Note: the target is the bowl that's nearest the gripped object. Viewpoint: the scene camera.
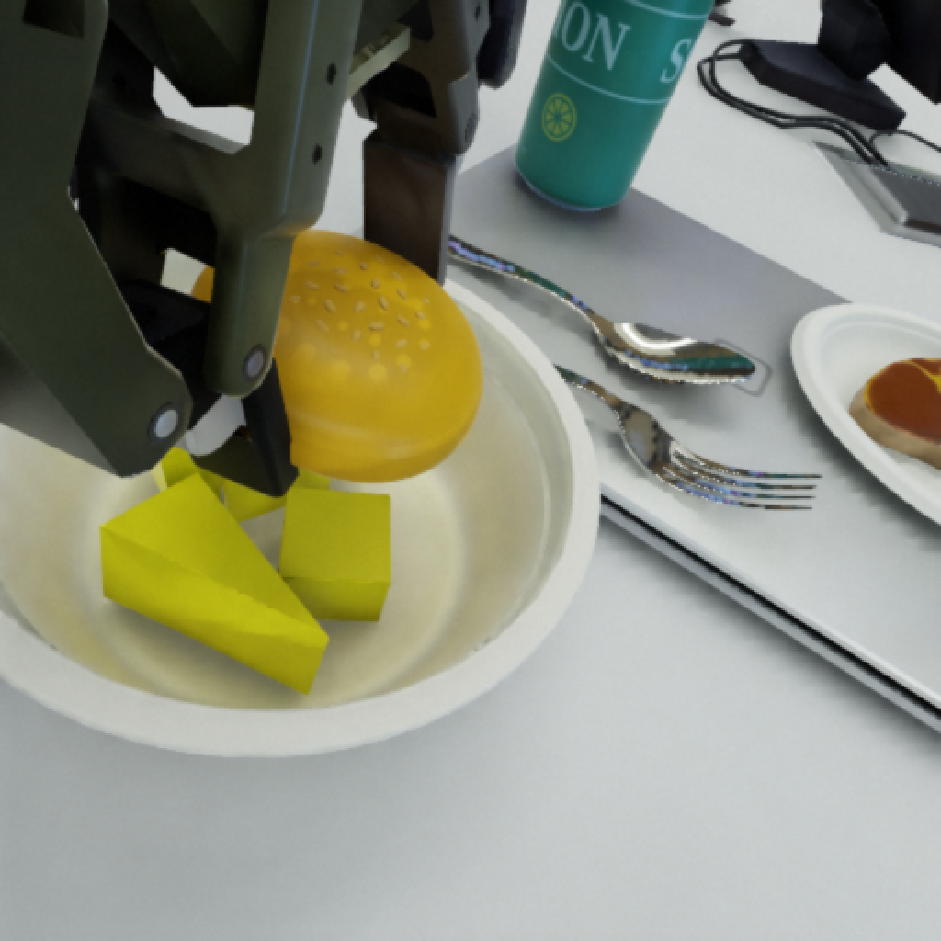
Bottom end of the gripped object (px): (343, 359)
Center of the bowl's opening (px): (300, 414)
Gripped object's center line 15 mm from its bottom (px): (362, 313)
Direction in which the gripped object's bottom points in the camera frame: [-0.43, 0.55, 0.72]
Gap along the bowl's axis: 13.5 mm
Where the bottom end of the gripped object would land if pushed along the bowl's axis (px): (338, 399)
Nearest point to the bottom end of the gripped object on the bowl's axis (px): (303, 374)

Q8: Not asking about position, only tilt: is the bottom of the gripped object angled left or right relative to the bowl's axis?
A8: Left

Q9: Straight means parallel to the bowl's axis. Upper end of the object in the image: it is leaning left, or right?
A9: right

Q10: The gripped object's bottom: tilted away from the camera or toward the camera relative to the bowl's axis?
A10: Away

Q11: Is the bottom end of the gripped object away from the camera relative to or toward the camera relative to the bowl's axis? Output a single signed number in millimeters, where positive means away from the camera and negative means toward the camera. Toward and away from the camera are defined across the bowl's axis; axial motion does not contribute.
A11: 6.6

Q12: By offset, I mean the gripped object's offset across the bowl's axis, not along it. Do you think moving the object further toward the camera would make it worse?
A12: No
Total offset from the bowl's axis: 10.9 mm
